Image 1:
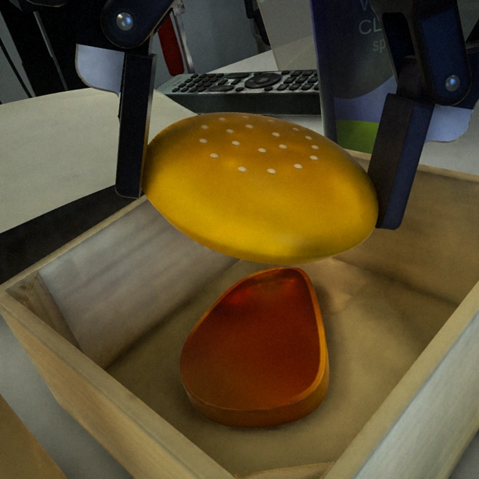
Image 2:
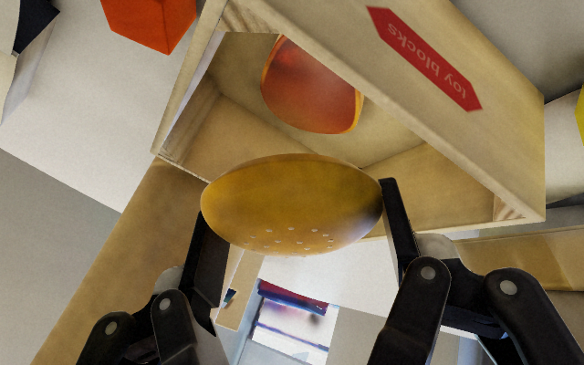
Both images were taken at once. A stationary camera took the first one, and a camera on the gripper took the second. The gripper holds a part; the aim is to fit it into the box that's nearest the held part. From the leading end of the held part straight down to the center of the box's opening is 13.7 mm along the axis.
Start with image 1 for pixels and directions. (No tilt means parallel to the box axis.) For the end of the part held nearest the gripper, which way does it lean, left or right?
right
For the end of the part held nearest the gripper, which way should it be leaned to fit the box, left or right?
left
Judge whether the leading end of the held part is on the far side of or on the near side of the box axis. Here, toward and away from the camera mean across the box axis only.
Far side
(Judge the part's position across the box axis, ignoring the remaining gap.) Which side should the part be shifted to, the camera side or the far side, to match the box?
The camera side, 6.6 mm.
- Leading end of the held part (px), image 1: (254, 197)
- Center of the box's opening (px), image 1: (261, 245)
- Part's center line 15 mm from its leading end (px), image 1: (264, 154)
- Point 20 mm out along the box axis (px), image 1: (249, 191)
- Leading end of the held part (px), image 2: (292, 198)
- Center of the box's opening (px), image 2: (303, 179)
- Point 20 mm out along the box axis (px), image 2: (290, 218)
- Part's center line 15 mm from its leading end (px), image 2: (294, 231)
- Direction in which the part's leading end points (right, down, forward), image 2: [-0.05, -0.85, 0.52]
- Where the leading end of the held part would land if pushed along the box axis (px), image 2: (301, 171)
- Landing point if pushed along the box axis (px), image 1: (261, 233)
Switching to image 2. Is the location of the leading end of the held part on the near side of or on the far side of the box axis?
Near side
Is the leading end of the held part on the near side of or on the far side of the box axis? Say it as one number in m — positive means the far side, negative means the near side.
-0.0064
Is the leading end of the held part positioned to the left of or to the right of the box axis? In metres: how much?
0.0018 m left
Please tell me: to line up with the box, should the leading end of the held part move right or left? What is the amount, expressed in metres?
0.0018 m right
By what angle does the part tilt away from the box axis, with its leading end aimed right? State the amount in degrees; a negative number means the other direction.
-19.9
